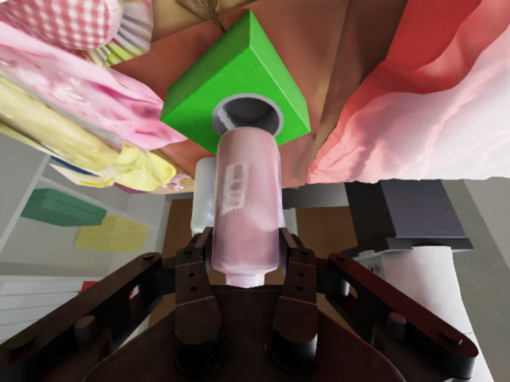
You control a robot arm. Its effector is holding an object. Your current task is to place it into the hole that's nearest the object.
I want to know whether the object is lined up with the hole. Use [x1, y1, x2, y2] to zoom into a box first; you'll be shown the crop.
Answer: [90, 10, 380, 300]
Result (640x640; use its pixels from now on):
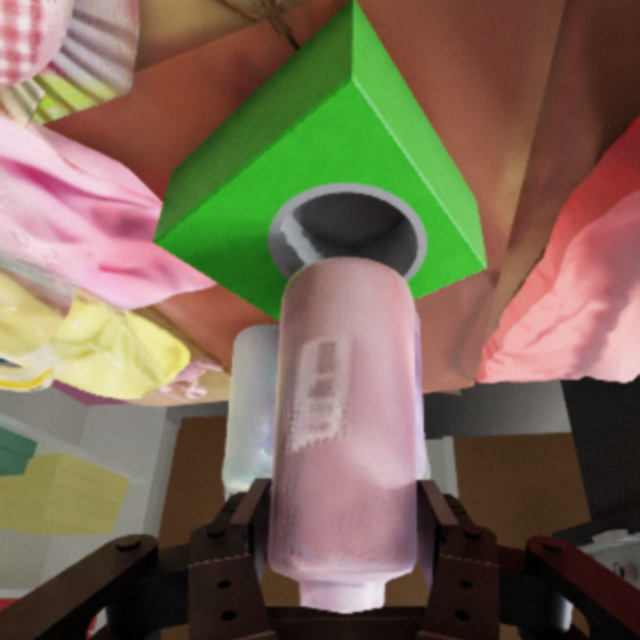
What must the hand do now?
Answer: Move the object 13.4 mm nearer to the camera. Then guide it straight in.
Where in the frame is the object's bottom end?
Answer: (348, 297)
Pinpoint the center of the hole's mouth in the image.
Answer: (348, 251)
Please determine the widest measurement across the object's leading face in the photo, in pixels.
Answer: 126 px
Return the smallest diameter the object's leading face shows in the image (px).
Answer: 78 px
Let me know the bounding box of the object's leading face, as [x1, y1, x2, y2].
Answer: [285, 253, 410, 331]
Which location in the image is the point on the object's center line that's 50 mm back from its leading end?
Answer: (346, 406)
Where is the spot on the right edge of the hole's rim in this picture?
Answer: (417, 253)
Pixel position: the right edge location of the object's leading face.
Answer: (410, 299)
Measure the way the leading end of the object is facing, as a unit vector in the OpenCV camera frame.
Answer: [0.00, -0.92, 0.40]
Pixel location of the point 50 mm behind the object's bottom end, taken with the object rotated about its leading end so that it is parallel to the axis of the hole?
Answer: (347, 405)
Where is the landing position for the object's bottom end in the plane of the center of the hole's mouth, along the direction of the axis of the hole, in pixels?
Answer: (348, 273)
